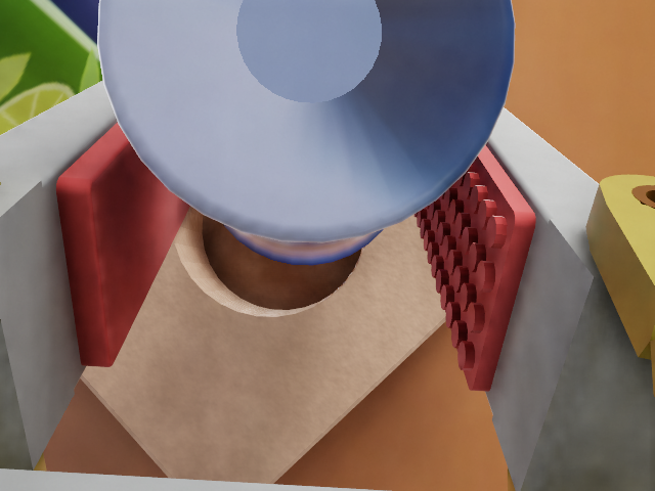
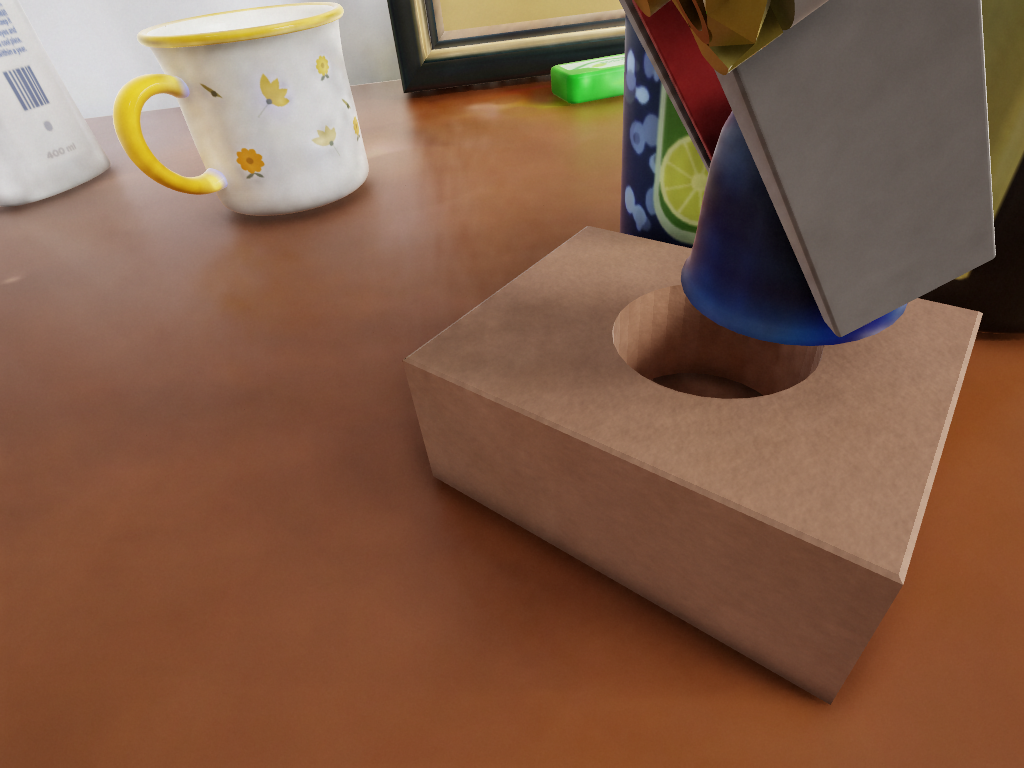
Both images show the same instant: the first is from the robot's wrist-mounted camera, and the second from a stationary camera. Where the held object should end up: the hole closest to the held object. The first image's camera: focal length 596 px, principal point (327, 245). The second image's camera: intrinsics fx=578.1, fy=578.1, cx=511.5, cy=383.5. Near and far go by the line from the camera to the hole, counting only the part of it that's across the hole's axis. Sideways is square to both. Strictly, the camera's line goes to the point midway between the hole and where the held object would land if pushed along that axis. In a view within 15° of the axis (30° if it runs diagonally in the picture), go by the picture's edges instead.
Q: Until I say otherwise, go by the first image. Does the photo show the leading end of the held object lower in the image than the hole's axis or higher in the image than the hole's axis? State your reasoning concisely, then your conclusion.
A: Leading end at (305, 162), hole at (270, 217)
Gap along the axis ≈ 17.6 mm
Pushed straight in, it lands at (310, 177)
Its miss has a component of 39.6 px up in the image
Scale that way ≈ 4.27 px/mm
Offset = 39.6 / 4.27 = 9.3 mm
=> Higher
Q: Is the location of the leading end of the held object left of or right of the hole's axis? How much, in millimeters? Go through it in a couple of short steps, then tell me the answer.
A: Leading end at (305, 162), hole at (270, 217)
Gap along the axis ≈ 17.6 mm
Pushed straight in, it lands at (310, 177)
Its miss has a component of 40.1 px right
Scale that way ≈ 4.29 px/mm
Offset = 40.1 / 4.29 = 9.3 mm
=> 9.3 mm right
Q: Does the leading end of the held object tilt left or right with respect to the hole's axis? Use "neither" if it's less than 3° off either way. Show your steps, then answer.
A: Leading end at (305, 162)
50 mm back along its center line: (307, 99)
If it were straight, that would be at (279, 82)
The difference has a component of 27.9 px right
At about 8.34 px/mm, that's 27.9 / 8.34 = 3.3 mm
Its tail end leans asin(3.3 / 50) = 4° that way, so its leading end points left
=> Left
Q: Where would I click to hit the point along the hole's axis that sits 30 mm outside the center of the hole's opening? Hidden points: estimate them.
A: (250, 200)
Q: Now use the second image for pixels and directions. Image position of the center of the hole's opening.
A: (713, 333)
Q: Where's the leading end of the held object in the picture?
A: (788, 278)
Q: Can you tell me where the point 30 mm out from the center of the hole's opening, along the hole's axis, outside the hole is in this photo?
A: (732, 209)
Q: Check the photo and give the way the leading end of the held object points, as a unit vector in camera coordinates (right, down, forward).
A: [0.12, 0.72, 0.68]
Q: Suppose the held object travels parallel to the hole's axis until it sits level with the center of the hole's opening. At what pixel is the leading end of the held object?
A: (771, 349)
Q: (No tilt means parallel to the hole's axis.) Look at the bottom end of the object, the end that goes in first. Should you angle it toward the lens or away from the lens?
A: toward
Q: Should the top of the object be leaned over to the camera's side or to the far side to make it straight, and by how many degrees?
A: To the far side, 5 degrees.
